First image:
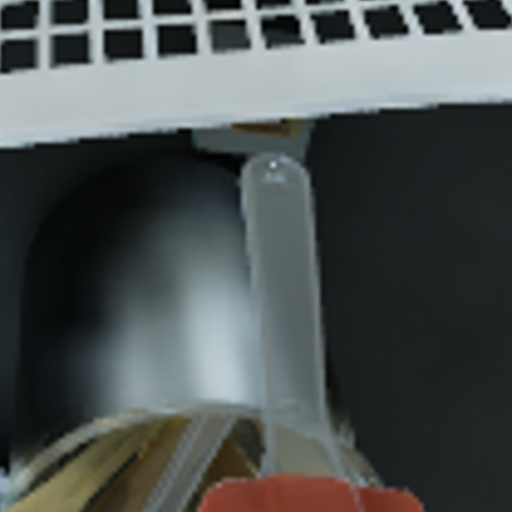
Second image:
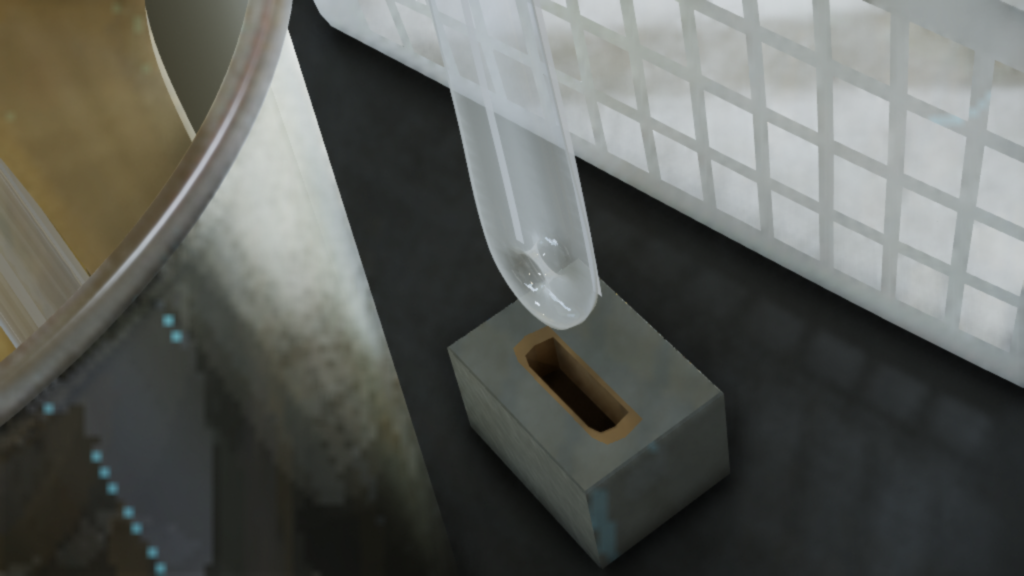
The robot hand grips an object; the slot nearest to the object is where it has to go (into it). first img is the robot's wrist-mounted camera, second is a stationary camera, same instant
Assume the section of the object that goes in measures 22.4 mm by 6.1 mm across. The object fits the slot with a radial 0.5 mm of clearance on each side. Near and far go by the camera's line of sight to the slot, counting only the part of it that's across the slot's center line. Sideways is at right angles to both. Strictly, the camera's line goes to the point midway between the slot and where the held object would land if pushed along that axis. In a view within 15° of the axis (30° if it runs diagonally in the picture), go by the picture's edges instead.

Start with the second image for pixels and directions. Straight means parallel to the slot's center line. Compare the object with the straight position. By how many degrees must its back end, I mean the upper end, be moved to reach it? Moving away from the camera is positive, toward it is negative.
-7°
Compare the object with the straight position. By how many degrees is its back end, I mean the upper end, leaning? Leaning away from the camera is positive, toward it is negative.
+7°
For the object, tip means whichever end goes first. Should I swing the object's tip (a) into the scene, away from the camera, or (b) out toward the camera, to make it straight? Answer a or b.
a
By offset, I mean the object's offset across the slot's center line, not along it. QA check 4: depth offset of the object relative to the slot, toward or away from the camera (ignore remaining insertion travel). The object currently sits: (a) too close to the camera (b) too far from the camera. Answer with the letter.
a
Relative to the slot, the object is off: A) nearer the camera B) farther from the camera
A
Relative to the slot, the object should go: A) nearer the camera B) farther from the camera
B
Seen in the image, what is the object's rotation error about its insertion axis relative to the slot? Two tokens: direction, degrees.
anticlockwise 6
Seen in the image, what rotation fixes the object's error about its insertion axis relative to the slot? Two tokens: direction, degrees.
clockwise 6
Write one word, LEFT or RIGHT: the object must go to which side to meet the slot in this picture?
RIGHT
